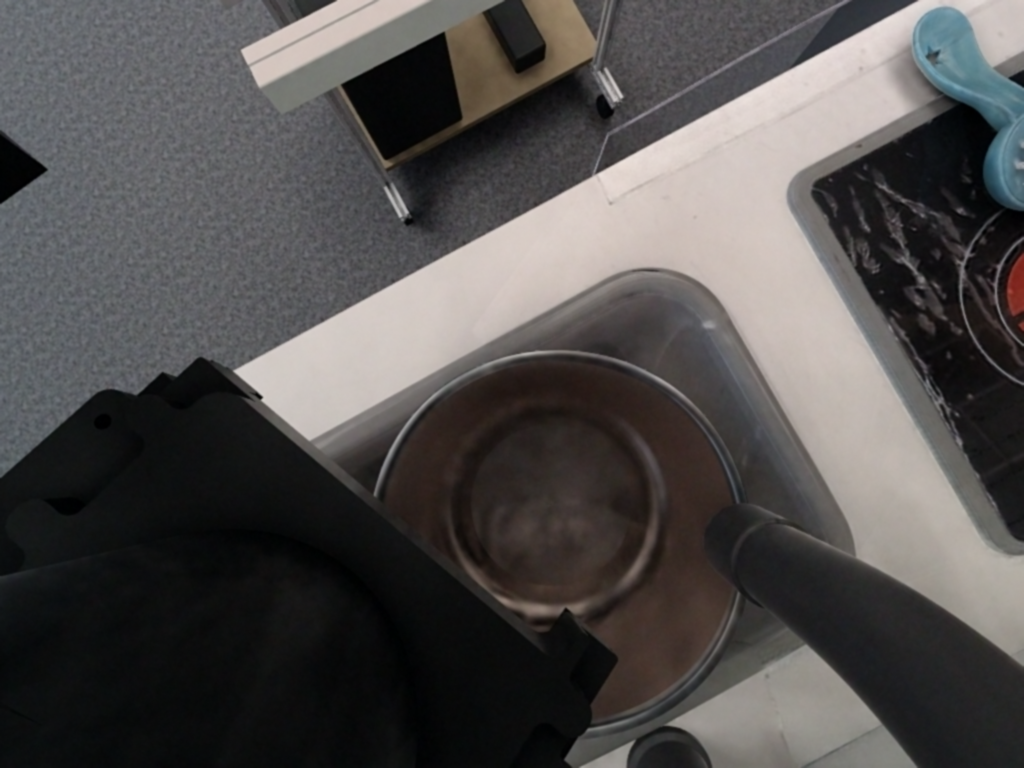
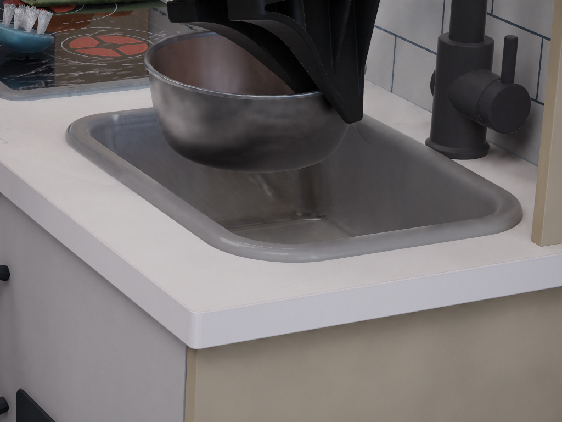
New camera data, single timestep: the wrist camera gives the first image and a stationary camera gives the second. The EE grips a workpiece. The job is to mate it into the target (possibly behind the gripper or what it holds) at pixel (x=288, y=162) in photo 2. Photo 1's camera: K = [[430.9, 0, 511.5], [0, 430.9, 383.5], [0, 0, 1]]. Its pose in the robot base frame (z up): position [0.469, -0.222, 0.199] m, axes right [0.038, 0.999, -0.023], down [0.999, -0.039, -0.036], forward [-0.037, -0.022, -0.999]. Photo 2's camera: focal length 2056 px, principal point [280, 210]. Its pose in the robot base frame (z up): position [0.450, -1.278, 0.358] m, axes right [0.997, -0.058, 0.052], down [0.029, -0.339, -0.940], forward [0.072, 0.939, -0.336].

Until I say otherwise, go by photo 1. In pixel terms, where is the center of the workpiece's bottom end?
[549, 504]
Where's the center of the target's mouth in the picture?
[545, 547]
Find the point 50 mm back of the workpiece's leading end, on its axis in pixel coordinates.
[555, 541]
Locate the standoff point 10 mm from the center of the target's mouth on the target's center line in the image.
[547, 555]
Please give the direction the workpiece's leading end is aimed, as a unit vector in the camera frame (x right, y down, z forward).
[0.05, 0.05, 1.00]
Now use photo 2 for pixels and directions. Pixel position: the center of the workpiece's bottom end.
[251, 147]
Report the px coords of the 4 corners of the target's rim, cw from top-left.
[67, 120], [315, 93], [531, 209], [255, 250]
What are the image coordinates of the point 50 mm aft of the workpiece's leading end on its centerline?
[254, 59]
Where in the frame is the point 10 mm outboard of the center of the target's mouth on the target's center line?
[289, 145]
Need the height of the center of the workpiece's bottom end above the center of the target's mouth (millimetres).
7.6 mm
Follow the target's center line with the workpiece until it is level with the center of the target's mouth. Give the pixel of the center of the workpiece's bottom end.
[251, 160]
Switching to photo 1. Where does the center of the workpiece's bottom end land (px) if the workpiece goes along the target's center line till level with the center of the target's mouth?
[548, 500]
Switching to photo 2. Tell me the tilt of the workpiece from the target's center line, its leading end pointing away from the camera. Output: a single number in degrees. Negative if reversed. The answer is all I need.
2
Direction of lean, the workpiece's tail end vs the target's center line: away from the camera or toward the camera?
Toward
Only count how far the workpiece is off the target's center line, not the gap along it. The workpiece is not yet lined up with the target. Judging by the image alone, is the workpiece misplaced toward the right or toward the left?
Toward the left
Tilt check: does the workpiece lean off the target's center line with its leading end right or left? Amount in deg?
Right, 1 deg
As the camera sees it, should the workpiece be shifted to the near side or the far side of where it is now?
the near side
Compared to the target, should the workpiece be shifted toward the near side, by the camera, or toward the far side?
Toward the near side, 0.7 mm.
